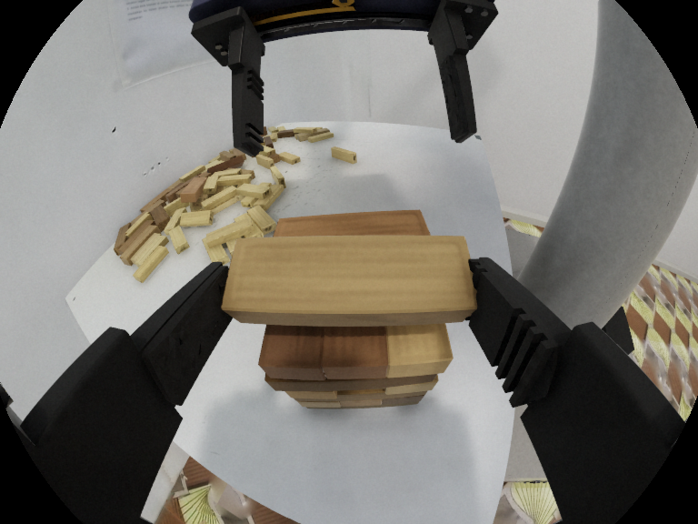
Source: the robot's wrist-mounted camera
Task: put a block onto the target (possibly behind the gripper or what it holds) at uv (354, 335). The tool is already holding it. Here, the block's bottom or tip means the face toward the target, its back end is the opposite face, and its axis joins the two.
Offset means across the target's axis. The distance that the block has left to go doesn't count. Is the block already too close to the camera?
No
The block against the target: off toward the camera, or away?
away
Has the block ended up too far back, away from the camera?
Yes
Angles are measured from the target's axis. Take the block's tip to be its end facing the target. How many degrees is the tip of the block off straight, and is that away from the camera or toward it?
16.9°, away from the camera
